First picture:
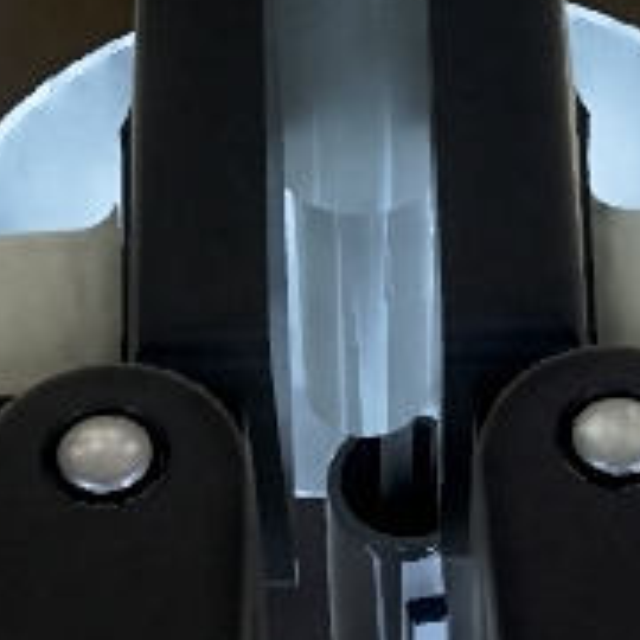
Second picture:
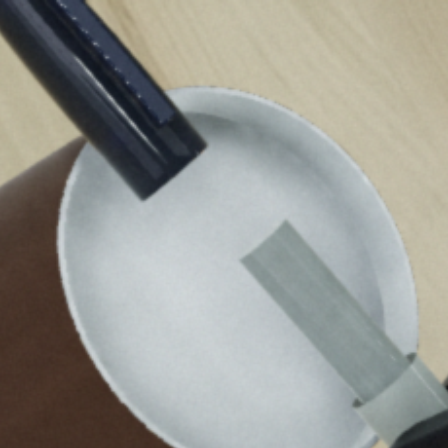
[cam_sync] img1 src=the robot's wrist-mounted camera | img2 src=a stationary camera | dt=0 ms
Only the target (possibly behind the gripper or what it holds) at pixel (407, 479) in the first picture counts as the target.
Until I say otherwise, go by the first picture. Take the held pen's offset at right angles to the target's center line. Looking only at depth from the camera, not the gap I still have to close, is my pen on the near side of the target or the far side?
It's on the near side.
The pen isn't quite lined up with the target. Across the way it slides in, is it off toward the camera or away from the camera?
toward
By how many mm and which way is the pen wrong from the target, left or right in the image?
2.9 mm left
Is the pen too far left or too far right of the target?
left
